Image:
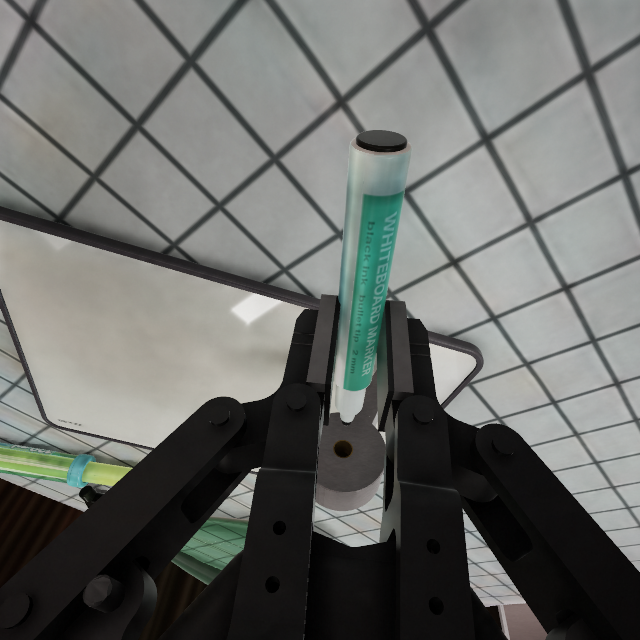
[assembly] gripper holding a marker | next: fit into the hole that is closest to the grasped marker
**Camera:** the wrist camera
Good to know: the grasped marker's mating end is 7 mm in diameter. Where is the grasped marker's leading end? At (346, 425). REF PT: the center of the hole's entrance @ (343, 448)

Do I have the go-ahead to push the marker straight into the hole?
Yes. It's lined up and straight, so guide it straight in.
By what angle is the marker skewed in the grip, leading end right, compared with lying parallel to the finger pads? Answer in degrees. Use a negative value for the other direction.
0
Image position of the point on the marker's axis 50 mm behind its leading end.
(355, 349)
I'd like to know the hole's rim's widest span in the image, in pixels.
18 px
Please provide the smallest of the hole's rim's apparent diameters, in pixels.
16 px
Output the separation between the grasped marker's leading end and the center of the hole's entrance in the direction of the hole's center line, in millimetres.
22 mm
